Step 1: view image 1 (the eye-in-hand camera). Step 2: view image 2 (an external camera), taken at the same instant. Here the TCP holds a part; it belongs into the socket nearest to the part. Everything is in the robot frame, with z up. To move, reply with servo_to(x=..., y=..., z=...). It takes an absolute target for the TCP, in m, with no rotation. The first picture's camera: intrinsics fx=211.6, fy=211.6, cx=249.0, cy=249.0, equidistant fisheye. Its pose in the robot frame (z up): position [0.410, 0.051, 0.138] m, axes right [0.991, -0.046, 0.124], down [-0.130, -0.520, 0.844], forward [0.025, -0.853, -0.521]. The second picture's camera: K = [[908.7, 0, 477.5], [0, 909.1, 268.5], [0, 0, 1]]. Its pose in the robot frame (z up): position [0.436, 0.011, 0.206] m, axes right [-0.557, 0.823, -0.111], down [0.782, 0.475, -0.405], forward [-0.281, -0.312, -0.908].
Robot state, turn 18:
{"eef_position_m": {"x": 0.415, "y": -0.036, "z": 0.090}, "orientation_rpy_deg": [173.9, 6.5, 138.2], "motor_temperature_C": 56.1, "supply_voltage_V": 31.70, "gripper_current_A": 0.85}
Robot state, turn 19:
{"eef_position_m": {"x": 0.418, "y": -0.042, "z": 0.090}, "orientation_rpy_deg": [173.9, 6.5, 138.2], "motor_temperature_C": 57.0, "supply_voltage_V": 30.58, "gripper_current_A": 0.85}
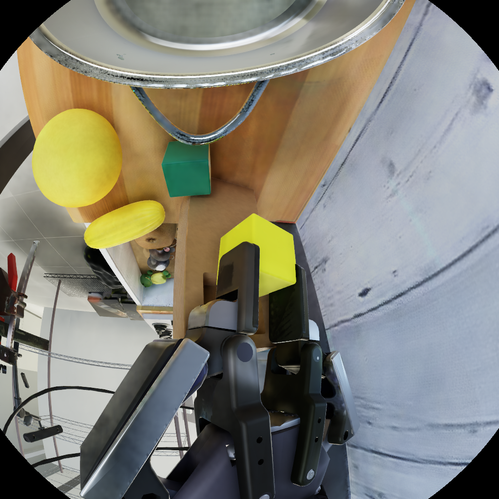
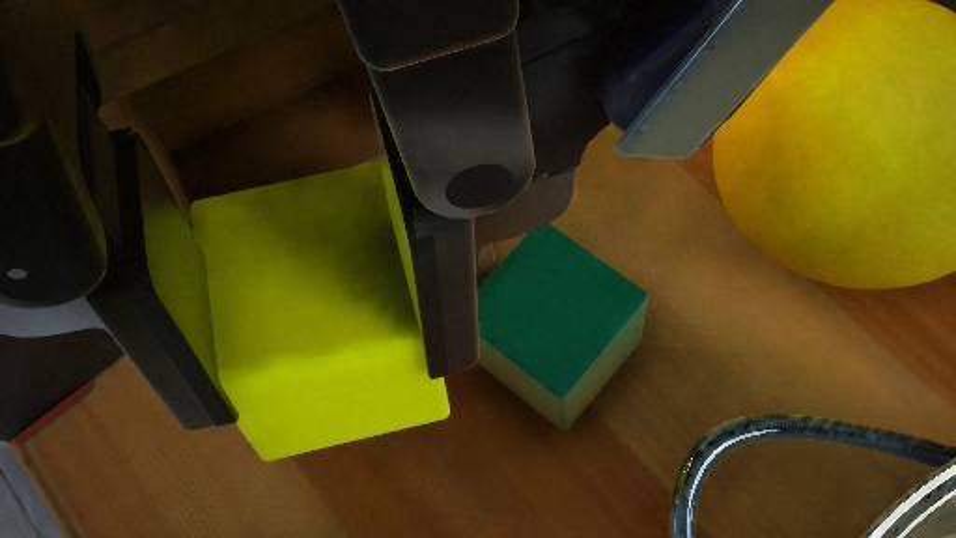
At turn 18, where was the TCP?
{"x": 0.415, "y": -0.036, "z": 0.090}

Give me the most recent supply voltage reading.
30.58 V

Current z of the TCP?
0.090

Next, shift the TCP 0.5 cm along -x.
servo_to(x=0.413, y=-0.042, z=0.090)
